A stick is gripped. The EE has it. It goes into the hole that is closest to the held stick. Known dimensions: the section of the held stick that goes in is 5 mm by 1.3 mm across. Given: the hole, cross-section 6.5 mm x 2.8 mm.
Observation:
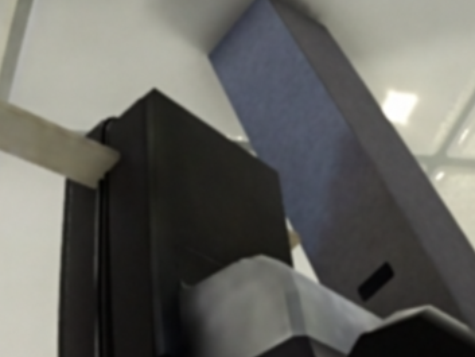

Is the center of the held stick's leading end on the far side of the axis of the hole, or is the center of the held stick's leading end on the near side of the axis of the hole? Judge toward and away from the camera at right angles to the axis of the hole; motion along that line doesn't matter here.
far side
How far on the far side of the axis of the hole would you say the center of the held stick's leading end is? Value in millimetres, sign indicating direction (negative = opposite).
+5.8
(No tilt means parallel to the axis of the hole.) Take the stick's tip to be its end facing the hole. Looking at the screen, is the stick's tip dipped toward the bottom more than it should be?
Yes
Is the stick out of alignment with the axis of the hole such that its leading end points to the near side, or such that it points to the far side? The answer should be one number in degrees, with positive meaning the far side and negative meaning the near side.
+6
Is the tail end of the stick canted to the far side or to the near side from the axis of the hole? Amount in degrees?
6 degrees to the near side
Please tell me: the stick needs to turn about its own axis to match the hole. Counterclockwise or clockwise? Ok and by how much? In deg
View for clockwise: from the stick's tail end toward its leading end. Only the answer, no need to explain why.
2 degrees clockwise
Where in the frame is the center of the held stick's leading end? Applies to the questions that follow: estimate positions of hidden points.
[289, 248]
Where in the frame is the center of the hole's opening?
[375, 282]
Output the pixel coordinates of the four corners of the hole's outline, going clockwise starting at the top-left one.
[356, 289], [387, 260], [395, 274], [363, 303]
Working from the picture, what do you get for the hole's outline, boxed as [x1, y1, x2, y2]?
[356, 260, 395, 303]
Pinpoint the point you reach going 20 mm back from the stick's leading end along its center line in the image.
[186, 205]
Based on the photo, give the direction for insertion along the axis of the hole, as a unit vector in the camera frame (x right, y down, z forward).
[0.69, 0.24, 0.68]
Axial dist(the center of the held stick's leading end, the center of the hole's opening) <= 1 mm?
no
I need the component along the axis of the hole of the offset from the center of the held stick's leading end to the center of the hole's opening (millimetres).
12.5
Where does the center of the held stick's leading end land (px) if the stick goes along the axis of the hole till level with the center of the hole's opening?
[348, 266]
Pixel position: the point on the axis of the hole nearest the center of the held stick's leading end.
[316, 264]
